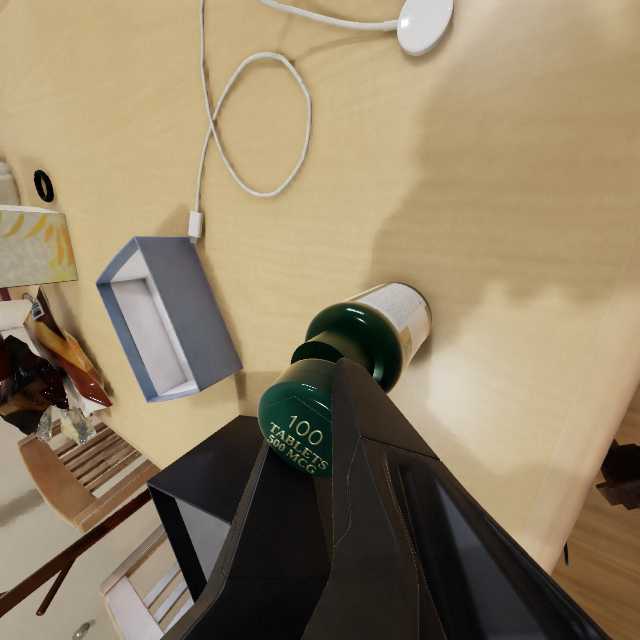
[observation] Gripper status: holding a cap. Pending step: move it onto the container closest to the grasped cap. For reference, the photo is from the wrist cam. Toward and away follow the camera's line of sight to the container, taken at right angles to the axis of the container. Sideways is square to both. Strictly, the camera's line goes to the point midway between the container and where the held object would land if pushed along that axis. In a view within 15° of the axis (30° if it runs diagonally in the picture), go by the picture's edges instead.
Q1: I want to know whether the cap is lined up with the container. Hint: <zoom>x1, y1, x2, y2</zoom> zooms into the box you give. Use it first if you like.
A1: <zoom>220, 280, 410, 470</zoom>
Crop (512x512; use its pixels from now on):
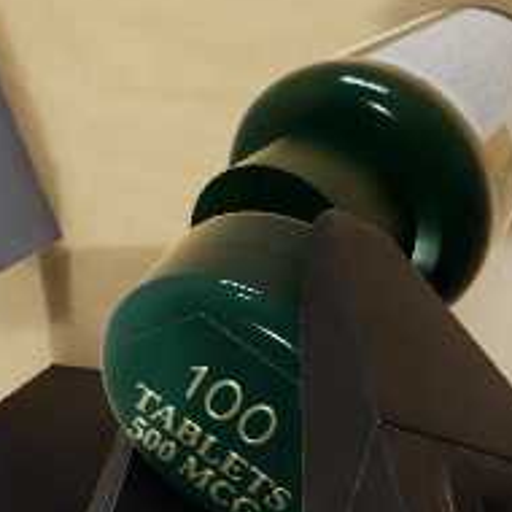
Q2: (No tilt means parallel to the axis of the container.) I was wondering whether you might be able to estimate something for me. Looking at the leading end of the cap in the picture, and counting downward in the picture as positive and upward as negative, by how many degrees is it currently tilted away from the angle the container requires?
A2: -11°
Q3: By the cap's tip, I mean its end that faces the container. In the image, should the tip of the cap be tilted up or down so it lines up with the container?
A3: down
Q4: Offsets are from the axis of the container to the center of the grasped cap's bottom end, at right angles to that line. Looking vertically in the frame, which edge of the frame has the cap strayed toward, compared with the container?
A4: The bottom edge
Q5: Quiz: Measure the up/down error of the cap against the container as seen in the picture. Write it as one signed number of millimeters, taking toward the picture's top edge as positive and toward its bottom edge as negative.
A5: -8.0 mm
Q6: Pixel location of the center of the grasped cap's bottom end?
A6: (281, 329)
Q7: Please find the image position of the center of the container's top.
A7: (272, 262)
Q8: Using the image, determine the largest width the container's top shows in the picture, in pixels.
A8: 210 px
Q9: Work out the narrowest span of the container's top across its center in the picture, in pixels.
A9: 156 px
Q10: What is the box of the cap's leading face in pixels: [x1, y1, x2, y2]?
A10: [162, 209, 416, 437]
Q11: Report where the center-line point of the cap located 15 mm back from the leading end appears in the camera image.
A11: (238, 403)
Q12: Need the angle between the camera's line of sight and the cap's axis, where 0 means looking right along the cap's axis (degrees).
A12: 45 degrees
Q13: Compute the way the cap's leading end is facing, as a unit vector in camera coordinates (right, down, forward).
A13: [0.38, -0.37, 0.85]
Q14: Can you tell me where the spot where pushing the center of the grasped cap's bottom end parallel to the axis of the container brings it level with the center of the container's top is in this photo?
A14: (295, 315)
